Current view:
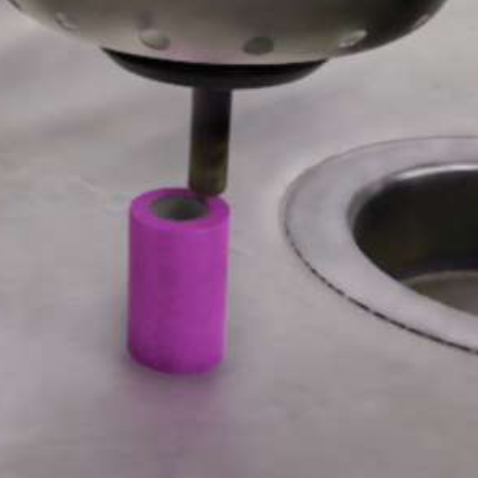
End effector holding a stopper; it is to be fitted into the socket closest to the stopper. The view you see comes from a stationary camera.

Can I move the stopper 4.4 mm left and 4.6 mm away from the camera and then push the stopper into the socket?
Not yet. That move goes the wrong way. Move the stopper 4.4 mm left and 4.6 mm towards the camera. Then slide it straight in.
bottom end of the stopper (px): [206, 191]
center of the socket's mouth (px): [179, 208]
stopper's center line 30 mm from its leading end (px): [215, 23]
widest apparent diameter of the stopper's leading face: 40 px
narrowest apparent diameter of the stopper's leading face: 17 px
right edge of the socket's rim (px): [206, 209]
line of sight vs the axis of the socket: 65 degrees
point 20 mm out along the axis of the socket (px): [183, 96]
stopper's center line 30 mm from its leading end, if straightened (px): [213, 23]
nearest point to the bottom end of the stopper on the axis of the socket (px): [180, 202]
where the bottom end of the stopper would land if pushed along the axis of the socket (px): [206, 197]
